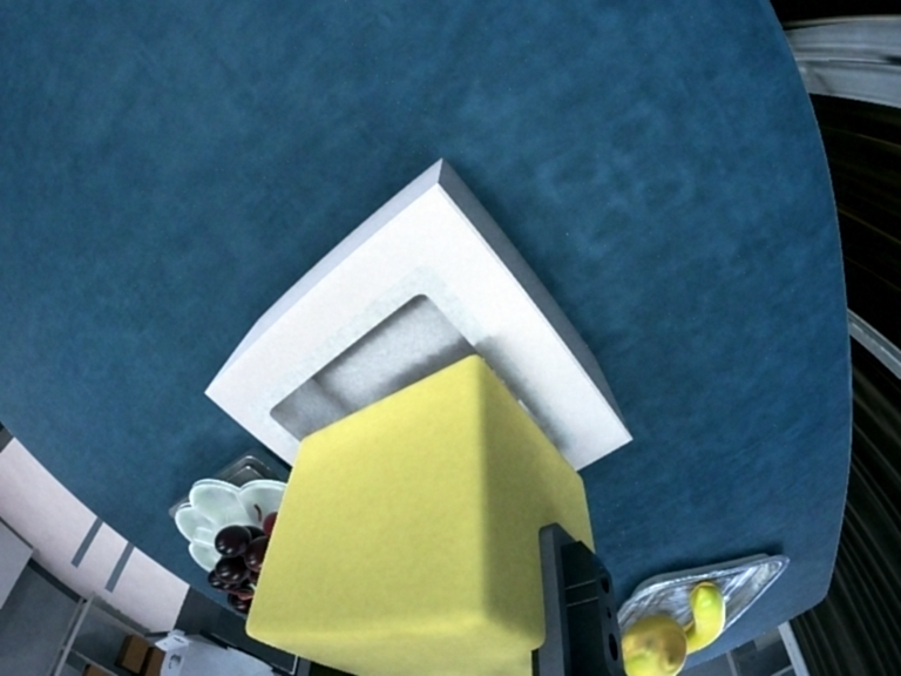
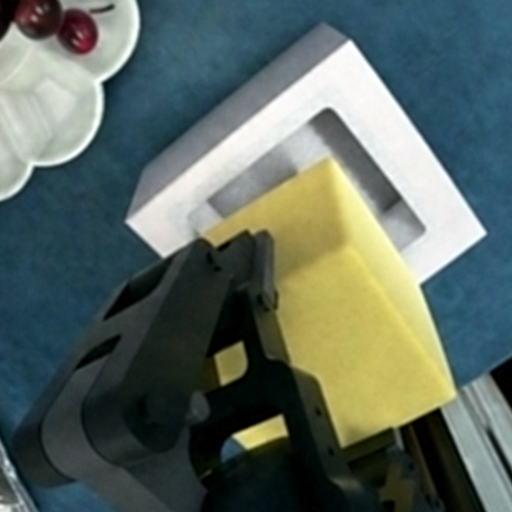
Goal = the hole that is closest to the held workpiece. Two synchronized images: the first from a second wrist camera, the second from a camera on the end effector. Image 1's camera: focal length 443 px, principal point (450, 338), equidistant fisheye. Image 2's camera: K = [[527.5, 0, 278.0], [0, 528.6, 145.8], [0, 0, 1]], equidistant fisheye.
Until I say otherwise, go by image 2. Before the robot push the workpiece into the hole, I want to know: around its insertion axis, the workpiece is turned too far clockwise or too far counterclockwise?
Too far clockwise
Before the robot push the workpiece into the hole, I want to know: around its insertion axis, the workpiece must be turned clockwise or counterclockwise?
Counterclockwise
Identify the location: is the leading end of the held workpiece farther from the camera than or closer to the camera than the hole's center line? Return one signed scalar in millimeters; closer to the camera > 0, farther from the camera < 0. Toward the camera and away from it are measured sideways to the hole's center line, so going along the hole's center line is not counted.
-11.0
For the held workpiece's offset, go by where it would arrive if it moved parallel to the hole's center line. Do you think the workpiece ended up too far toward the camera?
No
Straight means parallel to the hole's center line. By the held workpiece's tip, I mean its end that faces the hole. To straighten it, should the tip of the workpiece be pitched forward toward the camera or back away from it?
The tip should be pitched forward toward the camera.
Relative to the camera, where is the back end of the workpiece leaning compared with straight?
Toward the camera
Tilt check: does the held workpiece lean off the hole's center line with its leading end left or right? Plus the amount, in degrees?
right, 7°
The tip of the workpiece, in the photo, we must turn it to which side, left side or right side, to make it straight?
left
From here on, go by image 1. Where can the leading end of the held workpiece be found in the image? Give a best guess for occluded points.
(445, 461)
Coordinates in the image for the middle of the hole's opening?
(409, 430)
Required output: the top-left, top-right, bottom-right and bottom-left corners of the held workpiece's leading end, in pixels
(300, 436), (477, 348), (582, 476), (425, 527)
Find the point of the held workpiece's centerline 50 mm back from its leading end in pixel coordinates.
(435, 603)
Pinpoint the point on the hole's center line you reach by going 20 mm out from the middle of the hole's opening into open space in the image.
(404, 472)
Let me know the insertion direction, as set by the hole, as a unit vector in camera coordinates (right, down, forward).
[0.01, -0.50, 0.87]
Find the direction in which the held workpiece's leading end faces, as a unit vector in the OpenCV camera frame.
[0.04, -0.61, 0.79]
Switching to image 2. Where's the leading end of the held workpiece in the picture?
(303, 265)
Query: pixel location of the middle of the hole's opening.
(311, 225)
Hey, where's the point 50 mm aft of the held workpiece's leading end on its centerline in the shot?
(304, 342)
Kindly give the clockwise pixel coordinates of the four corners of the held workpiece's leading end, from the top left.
(184, 243), (329, 152), (417, 282), (281, 355)
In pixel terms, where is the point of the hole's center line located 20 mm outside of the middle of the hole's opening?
(319, 250)
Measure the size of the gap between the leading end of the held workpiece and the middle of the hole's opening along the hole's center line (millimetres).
10.4 mm
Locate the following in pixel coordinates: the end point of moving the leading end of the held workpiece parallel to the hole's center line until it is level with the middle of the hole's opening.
(300, 252)
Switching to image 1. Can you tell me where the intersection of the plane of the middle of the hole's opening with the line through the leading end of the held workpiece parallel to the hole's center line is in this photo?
(445, 440)
